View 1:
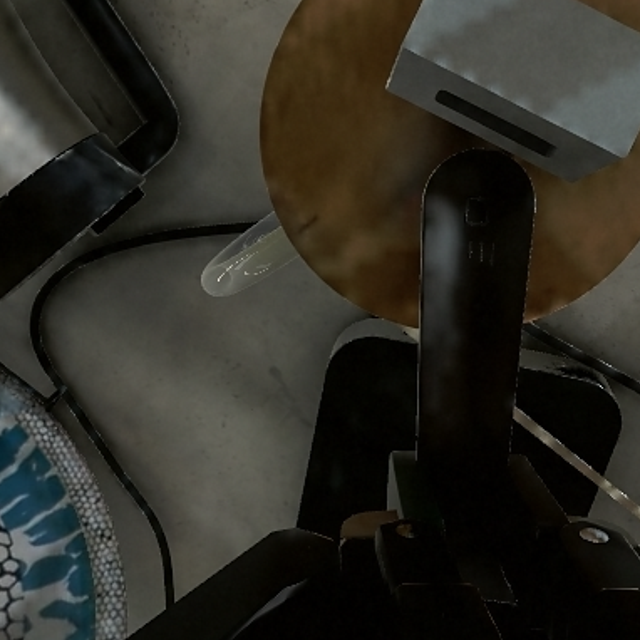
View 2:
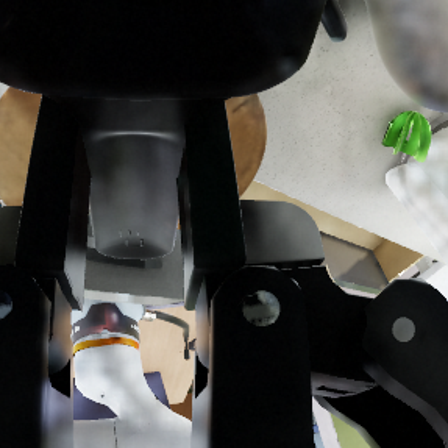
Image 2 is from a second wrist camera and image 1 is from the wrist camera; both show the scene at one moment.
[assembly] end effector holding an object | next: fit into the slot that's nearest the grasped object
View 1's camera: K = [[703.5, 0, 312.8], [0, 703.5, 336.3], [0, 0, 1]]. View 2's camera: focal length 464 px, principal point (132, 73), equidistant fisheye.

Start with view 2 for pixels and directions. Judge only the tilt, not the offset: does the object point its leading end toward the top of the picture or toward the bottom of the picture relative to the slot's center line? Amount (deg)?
Down, 13 degrees

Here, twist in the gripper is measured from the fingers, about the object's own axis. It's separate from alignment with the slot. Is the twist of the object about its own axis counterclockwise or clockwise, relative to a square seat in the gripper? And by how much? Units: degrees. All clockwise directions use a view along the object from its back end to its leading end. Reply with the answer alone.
Clockwise, 1 degree

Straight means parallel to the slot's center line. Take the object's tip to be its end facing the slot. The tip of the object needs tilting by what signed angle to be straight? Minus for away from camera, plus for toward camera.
+19°

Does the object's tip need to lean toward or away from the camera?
It needs to lean toward the camera.
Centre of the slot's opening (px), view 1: (496, 124)
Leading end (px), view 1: (482, 149)
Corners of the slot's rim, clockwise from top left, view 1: (440, 87), (563, 149), (549, 158), (432, 100)
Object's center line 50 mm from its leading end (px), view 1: (466, 376)
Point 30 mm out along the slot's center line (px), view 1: (436, 246)
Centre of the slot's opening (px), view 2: (124, 254)
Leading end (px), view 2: (133, 254)
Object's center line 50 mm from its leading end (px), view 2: (135, 205)
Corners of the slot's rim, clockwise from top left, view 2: (85, 236), (163, 247), (162, 270), (83, 260)
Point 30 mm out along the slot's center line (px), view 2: (163, 235)
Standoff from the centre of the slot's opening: 7 mm
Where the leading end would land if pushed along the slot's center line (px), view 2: (126, 258)
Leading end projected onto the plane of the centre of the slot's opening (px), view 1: (496, 121)

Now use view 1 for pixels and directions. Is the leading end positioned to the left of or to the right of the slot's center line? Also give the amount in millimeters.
0 mm
